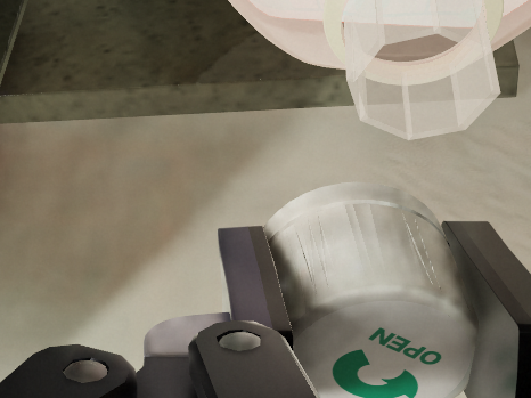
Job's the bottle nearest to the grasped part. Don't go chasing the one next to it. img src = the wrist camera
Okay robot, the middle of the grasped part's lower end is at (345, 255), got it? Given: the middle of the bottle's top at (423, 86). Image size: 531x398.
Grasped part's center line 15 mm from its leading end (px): (362, 323)
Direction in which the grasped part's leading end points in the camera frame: [0.02, -0.58, 0.81]
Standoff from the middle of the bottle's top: 26.0 mm
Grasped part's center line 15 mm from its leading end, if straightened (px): (348, 331)
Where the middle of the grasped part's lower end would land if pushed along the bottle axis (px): (341, 145)
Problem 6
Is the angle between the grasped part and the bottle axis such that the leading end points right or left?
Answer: Left
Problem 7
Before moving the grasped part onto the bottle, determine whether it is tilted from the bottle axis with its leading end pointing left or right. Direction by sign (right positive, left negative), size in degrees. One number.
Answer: -8
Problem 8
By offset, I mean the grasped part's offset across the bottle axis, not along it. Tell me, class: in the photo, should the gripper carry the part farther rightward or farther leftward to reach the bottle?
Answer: It should carry it farther rightward.
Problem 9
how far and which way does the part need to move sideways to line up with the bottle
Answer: 14.5 mm right
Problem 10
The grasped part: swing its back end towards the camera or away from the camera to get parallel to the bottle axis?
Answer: Away
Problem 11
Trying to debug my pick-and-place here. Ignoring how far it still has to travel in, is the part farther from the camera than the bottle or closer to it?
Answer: Farther
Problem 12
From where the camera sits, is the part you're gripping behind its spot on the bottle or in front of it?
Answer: Behind
